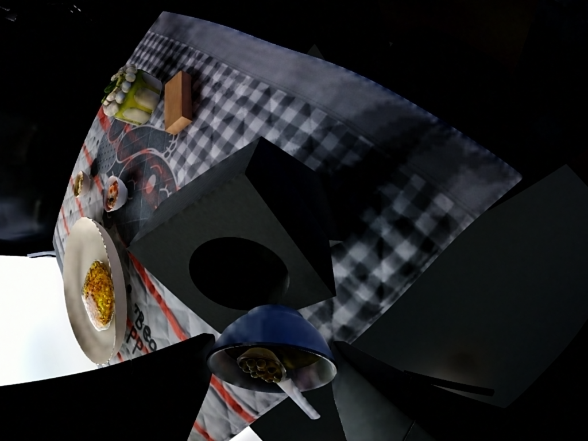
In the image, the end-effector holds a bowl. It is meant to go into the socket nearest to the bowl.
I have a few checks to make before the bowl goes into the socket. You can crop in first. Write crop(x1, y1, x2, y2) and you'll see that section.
crop(130, 121, 450, 441)
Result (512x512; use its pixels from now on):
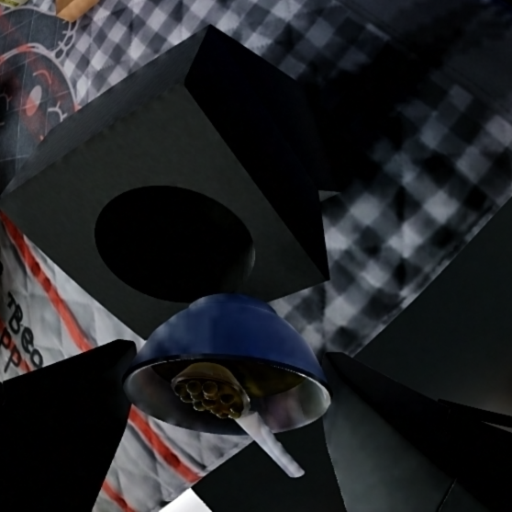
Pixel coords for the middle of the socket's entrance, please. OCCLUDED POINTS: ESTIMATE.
(173, 251)
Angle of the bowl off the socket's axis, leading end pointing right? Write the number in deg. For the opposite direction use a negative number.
-1
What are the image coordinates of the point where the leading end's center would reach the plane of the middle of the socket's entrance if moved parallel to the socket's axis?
(237, 257)
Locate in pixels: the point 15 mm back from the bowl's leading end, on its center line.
(227, 381)
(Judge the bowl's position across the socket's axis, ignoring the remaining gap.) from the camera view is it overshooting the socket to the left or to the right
to the right
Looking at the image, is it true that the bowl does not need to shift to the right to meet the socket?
Yes
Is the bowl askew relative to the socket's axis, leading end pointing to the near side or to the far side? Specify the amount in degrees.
3 degrees to the near side
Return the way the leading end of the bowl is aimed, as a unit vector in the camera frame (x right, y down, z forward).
[0.02, -0.59, 0.80]
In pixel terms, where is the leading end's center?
(232, 320)
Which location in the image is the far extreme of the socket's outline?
(168, 301)
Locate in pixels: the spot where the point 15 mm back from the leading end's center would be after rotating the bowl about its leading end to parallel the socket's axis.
(227, 379)
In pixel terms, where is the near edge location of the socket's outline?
(179, 187)
